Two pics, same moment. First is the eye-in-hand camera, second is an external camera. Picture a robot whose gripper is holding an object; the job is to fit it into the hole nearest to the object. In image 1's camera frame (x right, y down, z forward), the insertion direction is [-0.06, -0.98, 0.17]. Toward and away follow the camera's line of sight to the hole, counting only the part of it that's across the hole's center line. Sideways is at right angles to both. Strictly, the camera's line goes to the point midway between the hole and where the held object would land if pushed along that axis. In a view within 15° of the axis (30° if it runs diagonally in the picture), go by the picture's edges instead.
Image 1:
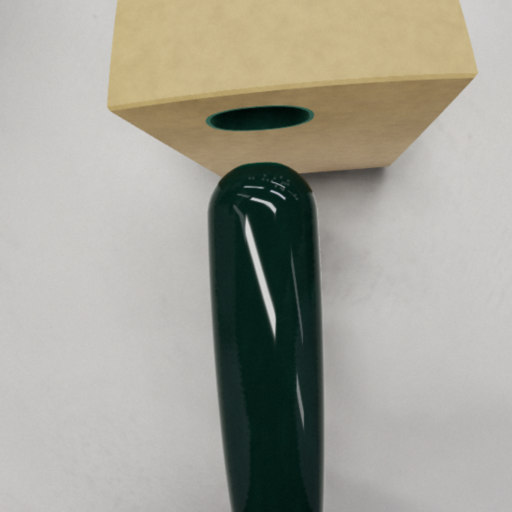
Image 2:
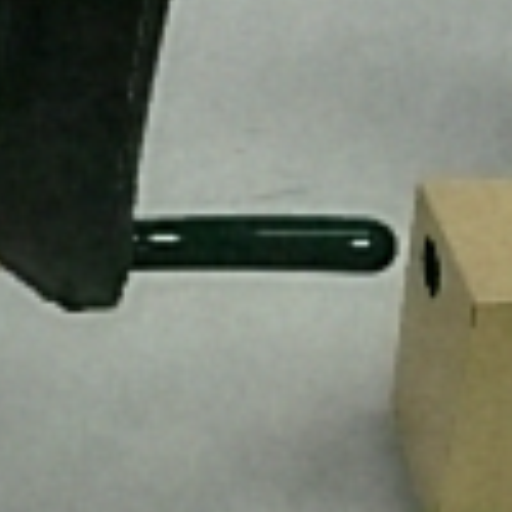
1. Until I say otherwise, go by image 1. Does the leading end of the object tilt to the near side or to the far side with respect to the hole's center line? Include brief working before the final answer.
If it were straight, the object would be seen about 80° from end-on
It's seen about 74° from end-on
Its rear end leans 80 - 74 = 6° to the near side, so its leading end points to the far side
=> far side
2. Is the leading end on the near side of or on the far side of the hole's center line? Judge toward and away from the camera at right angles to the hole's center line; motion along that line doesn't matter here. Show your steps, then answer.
Image 1: leading end at (260, 165), hole at (259, 119)
Image 2: leading end at (396, 247), hole at (430, 267)
Let g be the gap along the axis, d the offset away from image 1's camera, and s the offset to the right in image 1
s ≈ -0.3 mm
In image 1 it looks 6.0 mm out along the axis: 0.96 g + 0.29 d = 6.0
In image 2 it looks -4.6 mm across the axis (down is positive): 0.75 d + 0.66 s = -4.6
Solving: g = 8.0 mm, d = -5.9 mm
=> near side
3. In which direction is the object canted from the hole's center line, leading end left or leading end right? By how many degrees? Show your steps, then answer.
Leading end at (260, 165)
30 mm back along its center line: (270, 392)
If it were straight, that would be at (273, 385)
The difference has a component of 3.1 px left
At about 7.67 px/mm, that's 3.1 / 7.67 = 0.4 mm
Its rear end leans asin(0.4 / 30) = 1° that way, so its leading end points right
=> 1 deg right
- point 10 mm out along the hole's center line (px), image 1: (263, 184)
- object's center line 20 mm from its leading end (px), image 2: (300, 243)
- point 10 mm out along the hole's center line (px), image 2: (384, 269)
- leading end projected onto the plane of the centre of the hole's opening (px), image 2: (434, 246)
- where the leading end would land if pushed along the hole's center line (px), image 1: (257, 107)
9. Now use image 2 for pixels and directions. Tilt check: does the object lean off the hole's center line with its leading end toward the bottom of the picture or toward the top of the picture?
down
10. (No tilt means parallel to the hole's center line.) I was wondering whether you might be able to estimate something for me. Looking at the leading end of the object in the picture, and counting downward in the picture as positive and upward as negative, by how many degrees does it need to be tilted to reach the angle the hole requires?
-5°
